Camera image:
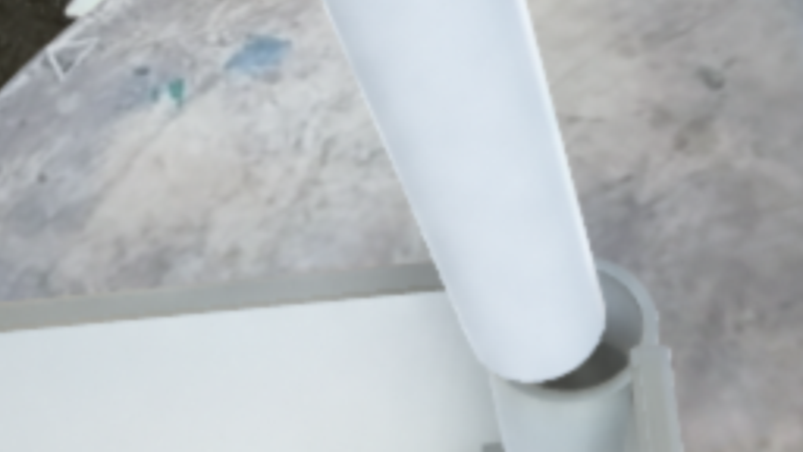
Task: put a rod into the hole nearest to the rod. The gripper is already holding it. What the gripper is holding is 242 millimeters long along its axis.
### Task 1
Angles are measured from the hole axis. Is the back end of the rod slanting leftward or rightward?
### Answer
It slants leftward.
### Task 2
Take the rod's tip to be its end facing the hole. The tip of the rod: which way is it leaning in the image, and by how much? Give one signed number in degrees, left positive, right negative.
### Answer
-6°
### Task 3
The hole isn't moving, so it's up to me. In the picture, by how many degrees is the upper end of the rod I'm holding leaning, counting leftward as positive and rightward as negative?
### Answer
6°
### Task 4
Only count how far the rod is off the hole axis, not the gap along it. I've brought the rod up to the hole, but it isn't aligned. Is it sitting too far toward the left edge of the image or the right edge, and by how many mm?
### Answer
The left edge, 3.3 mm
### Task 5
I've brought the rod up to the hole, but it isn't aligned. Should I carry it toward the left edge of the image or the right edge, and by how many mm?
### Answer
The right edge, 3.3 mm
